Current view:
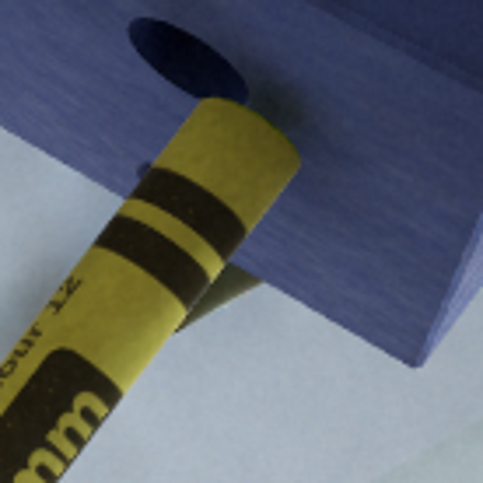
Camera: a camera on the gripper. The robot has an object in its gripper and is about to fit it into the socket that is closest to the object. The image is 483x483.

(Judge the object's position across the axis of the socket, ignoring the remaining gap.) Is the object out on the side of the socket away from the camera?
No
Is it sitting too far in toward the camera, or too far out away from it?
Too far in toward the camera
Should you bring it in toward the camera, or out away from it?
Out away from it
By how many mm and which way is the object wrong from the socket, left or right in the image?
6.3 mm right
